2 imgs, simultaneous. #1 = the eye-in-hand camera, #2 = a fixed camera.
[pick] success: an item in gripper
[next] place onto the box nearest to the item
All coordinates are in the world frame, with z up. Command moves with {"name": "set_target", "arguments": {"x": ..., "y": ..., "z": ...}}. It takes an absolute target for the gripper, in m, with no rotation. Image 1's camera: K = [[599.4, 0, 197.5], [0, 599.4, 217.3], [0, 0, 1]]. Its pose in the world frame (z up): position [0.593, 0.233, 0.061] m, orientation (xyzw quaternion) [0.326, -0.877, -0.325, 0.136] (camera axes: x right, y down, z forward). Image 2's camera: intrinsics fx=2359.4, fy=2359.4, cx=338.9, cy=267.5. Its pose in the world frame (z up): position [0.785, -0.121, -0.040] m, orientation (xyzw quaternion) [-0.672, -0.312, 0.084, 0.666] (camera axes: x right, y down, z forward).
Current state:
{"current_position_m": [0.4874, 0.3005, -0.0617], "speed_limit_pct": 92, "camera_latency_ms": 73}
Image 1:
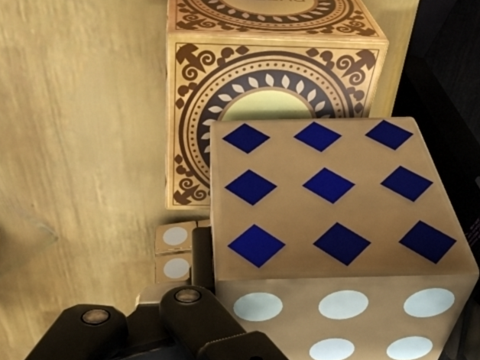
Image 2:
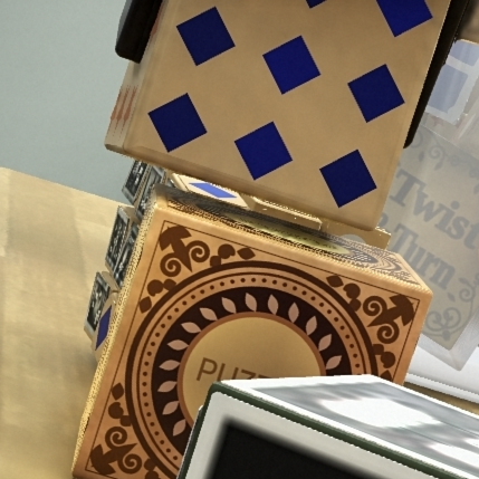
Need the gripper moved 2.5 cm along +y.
{"name": "set_target", "arguments": {"x": 0.4874, "y": 0.3255, "z": -0.0617}}
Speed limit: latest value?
92%
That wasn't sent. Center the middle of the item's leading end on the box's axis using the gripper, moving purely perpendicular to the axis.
{"name": "set_target", "arguments": {"x": 0.5080, "y": 0.2947, "z": -0.0617}}
